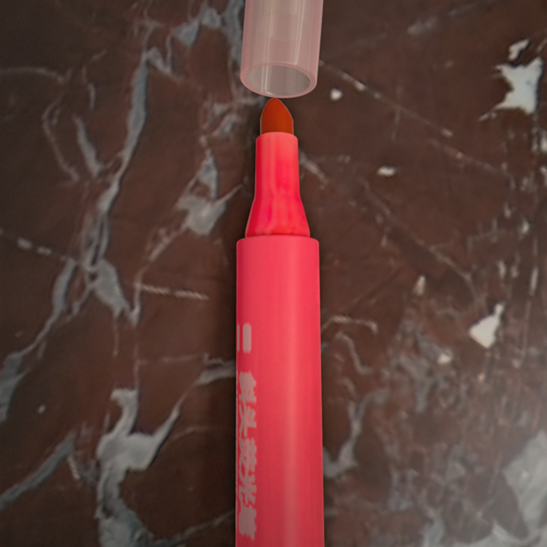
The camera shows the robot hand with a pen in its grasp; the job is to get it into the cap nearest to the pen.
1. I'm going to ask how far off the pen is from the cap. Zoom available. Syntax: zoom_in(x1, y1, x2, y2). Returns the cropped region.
zoom_in(180, 10, 390, 220)
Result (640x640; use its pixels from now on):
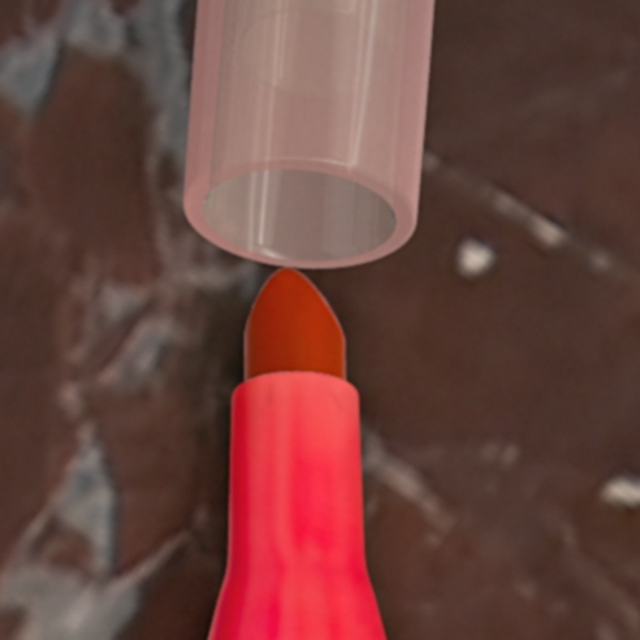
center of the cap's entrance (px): (299, 218)
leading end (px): (294, 283)
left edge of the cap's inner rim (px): (206, 210)
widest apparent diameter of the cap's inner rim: 183 px
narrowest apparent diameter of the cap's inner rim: 85 px
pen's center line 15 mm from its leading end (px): (296, 523)
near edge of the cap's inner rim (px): (302, 172)
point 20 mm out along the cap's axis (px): (274, 536)
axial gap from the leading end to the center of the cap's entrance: 0.0041 m
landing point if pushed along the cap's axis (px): (299, 218)
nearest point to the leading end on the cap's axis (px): (294, 283)
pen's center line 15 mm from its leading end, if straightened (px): (275, 523)
